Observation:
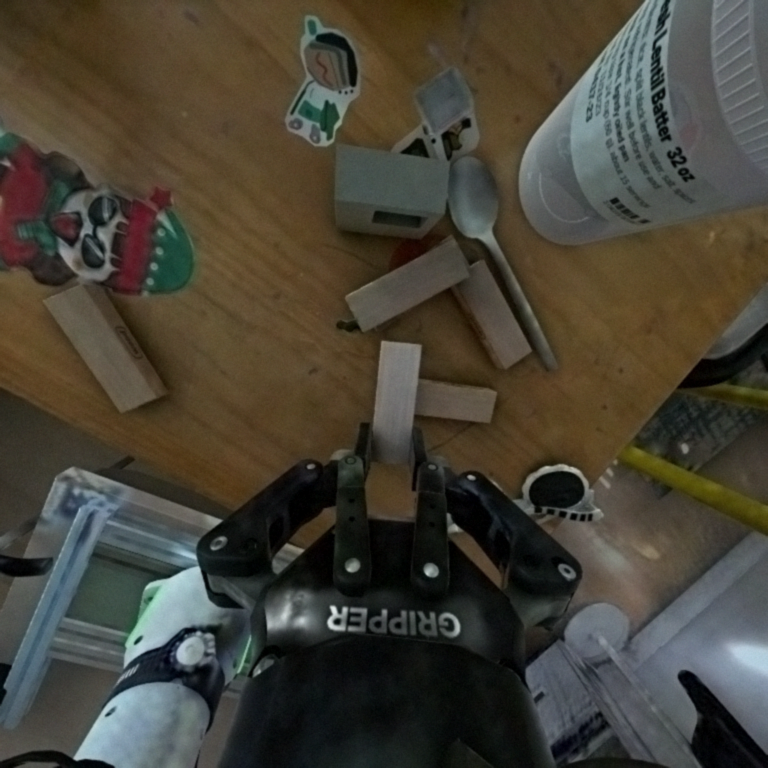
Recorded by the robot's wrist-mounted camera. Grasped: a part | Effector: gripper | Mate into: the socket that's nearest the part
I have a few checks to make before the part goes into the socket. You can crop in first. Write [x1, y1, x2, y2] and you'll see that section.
[200, 160, 580, 540]
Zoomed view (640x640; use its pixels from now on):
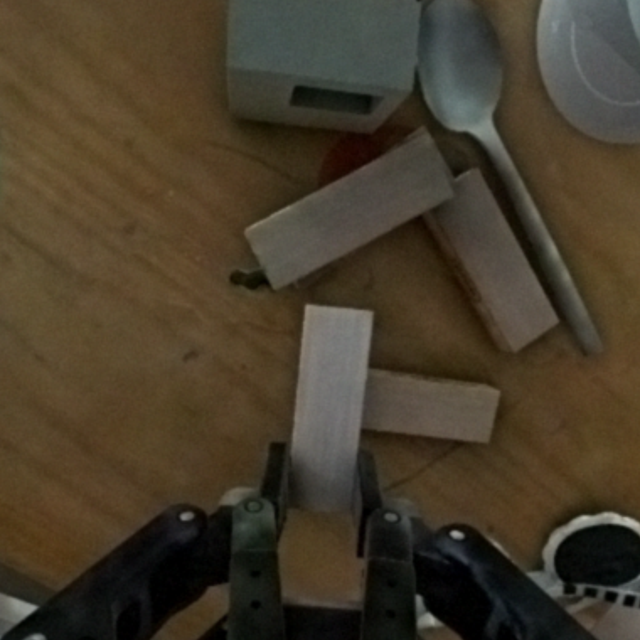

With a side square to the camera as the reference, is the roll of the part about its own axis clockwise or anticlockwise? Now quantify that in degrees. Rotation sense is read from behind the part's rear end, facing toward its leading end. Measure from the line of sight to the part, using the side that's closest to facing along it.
Clockwise, 3°

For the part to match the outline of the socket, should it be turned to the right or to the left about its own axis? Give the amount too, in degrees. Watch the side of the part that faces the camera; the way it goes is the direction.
Right, 9°

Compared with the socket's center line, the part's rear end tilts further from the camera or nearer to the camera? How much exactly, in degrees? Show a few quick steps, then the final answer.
If it were straight, the part would be seen about 93° from end-on
It's seen about 89° from end-on
Its rear end leans 93 - 89 = 4° nearer to the camera, so its leading end points further from the camera
So: Nearer, 4°

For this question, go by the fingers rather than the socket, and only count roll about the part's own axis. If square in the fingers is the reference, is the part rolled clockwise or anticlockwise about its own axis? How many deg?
0°

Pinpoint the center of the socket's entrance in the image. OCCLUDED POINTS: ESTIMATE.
[334, 101]

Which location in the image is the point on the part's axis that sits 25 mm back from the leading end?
[331, 375]

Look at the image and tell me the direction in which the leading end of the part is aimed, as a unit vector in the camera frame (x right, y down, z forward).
[0.10, -0.99, -0.12]

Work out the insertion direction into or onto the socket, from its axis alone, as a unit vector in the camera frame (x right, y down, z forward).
[0.07, -0.98, -0.19]

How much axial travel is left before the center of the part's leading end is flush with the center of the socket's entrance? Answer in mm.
69.7 mm

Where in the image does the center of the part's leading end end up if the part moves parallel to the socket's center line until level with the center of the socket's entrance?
[356, 102]
